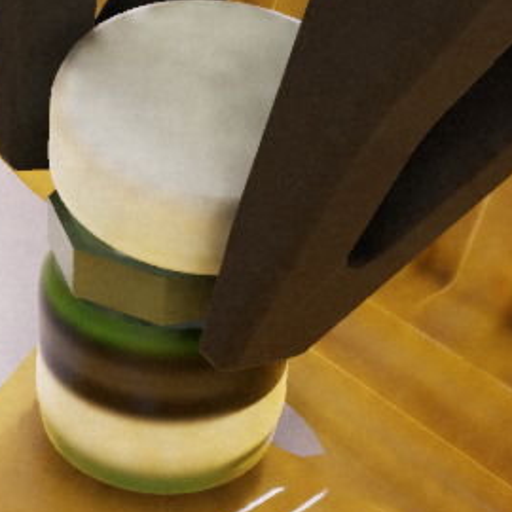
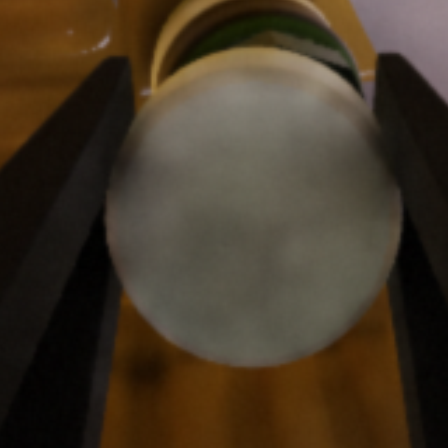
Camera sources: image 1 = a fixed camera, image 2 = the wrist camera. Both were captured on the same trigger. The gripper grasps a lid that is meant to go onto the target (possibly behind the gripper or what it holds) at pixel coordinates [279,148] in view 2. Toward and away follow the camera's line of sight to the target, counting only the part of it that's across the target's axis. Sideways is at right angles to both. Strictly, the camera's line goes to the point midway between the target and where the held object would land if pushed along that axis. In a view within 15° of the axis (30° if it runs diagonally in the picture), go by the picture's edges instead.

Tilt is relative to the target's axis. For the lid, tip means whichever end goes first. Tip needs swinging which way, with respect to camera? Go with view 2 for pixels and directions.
Toward the camera.
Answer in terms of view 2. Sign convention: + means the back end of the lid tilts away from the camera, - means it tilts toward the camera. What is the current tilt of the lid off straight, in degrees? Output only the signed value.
-10
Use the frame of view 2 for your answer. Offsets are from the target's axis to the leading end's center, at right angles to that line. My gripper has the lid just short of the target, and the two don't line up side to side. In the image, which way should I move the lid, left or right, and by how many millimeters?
Right, 4.4 mm
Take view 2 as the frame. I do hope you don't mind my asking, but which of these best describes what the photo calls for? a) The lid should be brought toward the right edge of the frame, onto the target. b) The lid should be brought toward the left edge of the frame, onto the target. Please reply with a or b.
a
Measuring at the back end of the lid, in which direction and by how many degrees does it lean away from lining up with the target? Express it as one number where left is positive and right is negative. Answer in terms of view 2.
+8°
